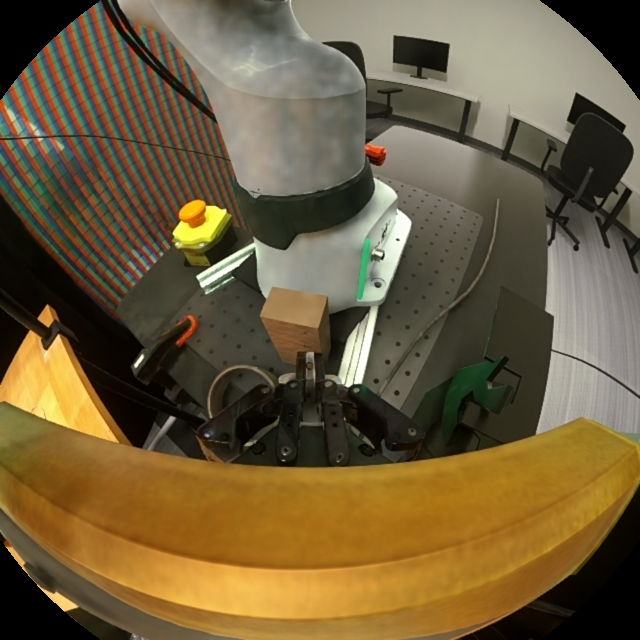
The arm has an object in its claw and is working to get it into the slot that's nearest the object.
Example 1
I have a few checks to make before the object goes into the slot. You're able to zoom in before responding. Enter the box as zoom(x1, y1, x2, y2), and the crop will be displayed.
zoom(270, 320, 370, 420)
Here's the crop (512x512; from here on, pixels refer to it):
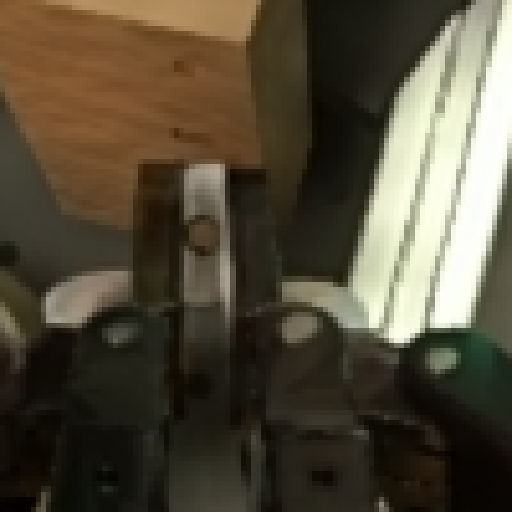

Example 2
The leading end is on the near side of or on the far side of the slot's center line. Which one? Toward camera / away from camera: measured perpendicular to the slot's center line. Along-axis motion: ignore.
Near side

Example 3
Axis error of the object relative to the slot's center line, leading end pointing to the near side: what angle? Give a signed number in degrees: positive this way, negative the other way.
15

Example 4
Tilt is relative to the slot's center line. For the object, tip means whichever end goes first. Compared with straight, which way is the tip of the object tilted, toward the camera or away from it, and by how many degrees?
Toward the camera, 15°

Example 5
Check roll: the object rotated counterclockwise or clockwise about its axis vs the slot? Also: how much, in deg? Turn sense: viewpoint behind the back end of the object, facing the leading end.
Can't tell exactly from this view: probably between 13 deg clockwise and 26 deg counterclockwise. I'd look again from closer, or from another side.

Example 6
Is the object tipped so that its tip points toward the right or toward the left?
Its tip points toward the left.

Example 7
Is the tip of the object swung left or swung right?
It's swung left.
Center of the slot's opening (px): [205, 140]
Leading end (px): [206, 162]
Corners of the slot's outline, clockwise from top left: [170, 127], [238, 141], [240, 154], [174, 139]
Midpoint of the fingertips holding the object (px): [202, 211]
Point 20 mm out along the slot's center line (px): [173, 248]
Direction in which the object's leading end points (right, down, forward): [0.03, -0.98, 0.22]
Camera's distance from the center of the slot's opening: 23.3 cm
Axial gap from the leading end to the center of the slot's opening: 7.2 mm
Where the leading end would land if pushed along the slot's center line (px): [217, 123]
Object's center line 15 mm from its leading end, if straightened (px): [181, 247]
